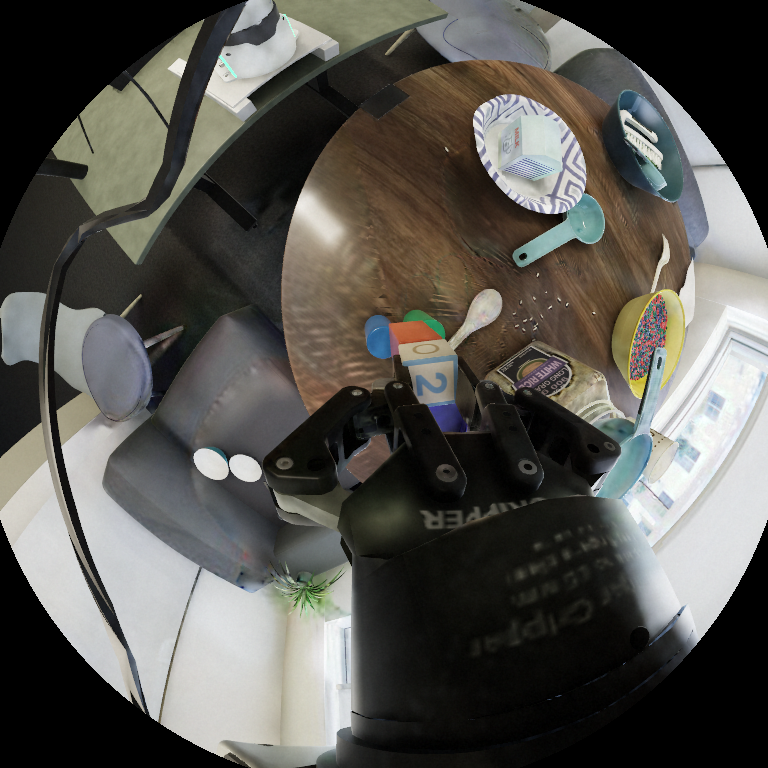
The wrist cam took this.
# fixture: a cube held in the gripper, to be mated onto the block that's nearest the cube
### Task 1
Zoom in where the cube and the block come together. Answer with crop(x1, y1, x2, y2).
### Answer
crop(370, 320, 470, 420)
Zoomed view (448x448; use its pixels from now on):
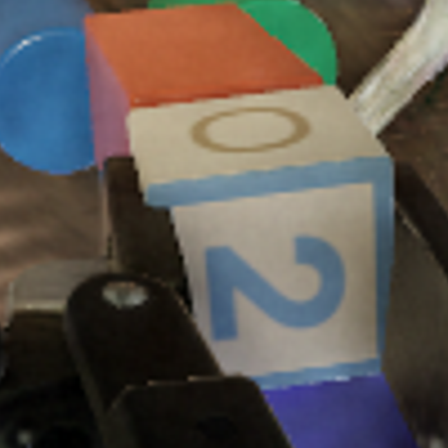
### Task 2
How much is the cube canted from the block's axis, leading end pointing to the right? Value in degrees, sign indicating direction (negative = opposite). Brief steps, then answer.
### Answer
Leading end at (241, 194)
30 mm back along its center line: (278, 283)
If it were straight, that would be at (296, 275)
The difference has a component of 17.5 px to the left
At about 7.77 px/mm, that's 17.5 / 7.77 = 2.3 mm
Its back end leans asin(2.3 / 30) = 4° that way, so its leading end points to the right
So: 4
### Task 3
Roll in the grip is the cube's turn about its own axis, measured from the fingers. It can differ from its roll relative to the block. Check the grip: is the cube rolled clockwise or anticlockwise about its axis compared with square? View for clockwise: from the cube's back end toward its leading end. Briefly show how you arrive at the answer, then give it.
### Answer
Across its leading end, its midline runs from (137, 207) to (343, 181)
Square in the fingers, that would run from (136, 192) to (343, 196)
So it's rolled about 9° anticlockwise
So: anticlockwise
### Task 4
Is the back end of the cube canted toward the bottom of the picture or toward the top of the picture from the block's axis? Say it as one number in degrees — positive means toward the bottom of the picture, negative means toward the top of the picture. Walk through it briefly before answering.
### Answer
Leading end at (241, 194)
30 mm back along its center line: (278, 283)
If it were straight, that would be at (296, 275)
The difference has a component of 8.1 px toward the bottom of the picture
At about 7.46 px/mm, that's 8.1 / 7.46 = 1.1 mm
Its back end leans asin(1.1 / 30) = 2° that way, so its leading end points toward the top of the picture
So: 2
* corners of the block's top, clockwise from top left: (128, 94), (326, 75), (329, 260), (141, 283)
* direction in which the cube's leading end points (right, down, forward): [-0.02, -0.43, 0.90]
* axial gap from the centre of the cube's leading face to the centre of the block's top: 5.4 mm
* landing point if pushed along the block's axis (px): (233, 182)
